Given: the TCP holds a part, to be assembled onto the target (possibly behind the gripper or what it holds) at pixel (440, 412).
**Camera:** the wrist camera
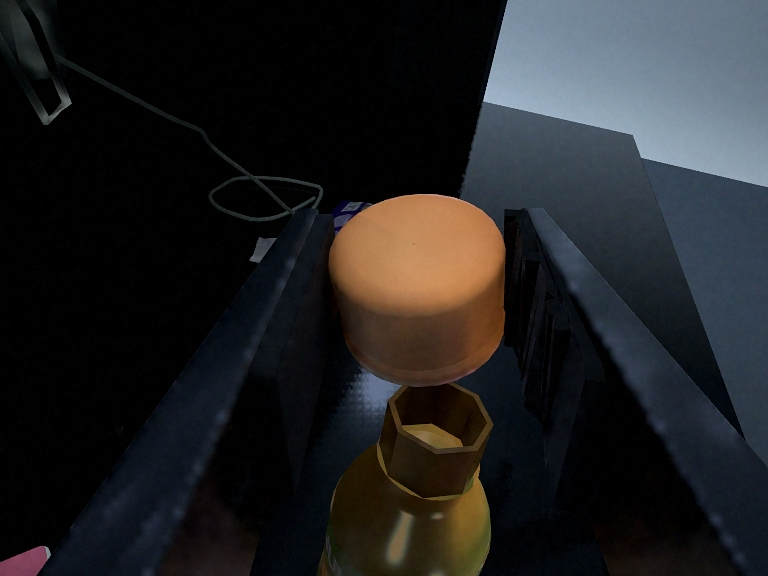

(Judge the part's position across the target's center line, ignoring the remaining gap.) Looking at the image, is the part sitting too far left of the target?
Yes

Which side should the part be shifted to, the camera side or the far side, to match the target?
The far side, 10.1 mm.

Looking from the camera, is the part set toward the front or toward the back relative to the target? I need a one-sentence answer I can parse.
It is set toward the front.

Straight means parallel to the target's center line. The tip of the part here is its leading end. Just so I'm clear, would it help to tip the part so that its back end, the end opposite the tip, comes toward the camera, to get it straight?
No

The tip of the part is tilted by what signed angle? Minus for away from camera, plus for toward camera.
-18.8°

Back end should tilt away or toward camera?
away

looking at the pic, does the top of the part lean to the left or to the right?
left
